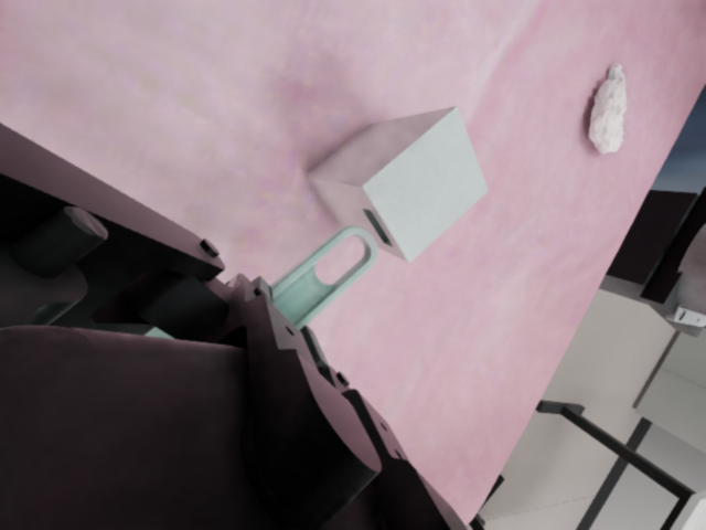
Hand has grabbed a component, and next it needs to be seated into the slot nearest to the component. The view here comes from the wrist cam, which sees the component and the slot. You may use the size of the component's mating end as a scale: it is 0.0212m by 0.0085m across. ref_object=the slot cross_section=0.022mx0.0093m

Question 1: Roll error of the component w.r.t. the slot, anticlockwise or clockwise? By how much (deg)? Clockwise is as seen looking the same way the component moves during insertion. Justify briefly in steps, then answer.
Across its leading end, its midline runs from (361, 224) to (377, 245)
Matched to the slot, that would run from (363, 225) to (376, 244)
So it's rolled about 12° anticlockwise
Answer: anticlockwise, 12 degrees
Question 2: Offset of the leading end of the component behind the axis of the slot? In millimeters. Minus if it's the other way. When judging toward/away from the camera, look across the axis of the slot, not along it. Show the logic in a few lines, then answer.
Leading end at (369, 235), slot at (377, 227)
Gap along the axis ≈ 6.8 mm
Pushed straight in, it lands at (381, 225)
Its miss has a component of 4.4 px toward the viewer
Scale that way ≈ 0.64 px/mm
Offset = 4.4 / 0.64 = 6.9 mm
Answer: -6.9
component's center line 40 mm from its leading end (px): (298, 296)
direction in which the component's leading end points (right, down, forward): [0.75, -0.65, 0.12]
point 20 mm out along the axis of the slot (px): (345, 256)
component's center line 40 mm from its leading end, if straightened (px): (299, 296)
